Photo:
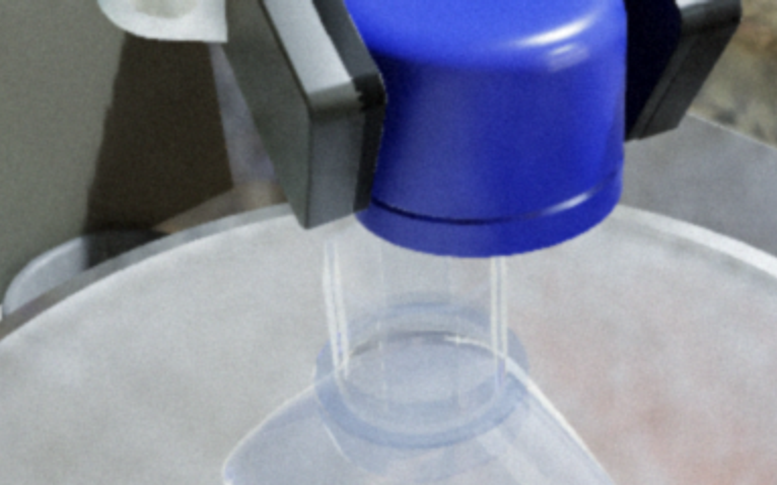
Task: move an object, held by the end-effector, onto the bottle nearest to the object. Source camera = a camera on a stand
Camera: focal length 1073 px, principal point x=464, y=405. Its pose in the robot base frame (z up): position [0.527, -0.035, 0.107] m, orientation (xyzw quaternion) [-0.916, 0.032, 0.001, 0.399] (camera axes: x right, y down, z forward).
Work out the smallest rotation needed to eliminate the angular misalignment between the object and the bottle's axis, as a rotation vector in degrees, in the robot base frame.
[3, 1, 0]

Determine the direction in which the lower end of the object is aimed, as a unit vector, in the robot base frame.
[0.02, -0.05, -1.00]

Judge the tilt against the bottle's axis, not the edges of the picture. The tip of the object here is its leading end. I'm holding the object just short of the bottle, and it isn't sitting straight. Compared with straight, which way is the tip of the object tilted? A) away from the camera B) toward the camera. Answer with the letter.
B

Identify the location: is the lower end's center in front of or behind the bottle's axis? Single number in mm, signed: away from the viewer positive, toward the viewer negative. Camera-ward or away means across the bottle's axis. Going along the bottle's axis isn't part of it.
-12.3

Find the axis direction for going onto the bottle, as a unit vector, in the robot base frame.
[0.00, 0.00, -1.00]

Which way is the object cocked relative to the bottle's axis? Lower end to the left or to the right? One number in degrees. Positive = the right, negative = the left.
1.5

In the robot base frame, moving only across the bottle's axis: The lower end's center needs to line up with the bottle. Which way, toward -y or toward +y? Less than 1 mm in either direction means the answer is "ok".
+y

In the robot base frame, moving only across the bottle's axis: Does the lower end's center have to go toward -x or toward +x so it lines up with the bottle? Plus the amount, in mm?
-x, 8.9 mm

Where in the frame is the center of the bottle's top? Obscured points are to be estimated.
x=414, y=257

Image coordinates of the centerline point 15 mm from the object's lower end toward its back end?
x=478, y=57

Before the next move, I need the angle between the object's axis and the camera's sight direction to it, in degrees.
61.6°

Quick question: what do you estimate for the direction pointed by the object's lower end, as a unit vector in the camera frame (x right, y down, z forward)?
[0.06, 0.76, 0.64]

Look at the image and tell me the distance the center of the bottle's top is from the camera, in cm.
14.7 cm

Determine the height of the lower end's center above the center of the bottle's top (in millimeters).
18.4 mm

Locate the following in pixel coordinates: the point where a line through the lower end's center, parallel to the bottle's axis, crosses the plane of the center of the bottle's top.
x=486, y=310

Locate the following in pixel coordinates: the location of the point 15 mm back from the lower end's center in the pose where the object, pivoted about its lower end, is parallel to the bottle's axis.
x=482, y=60
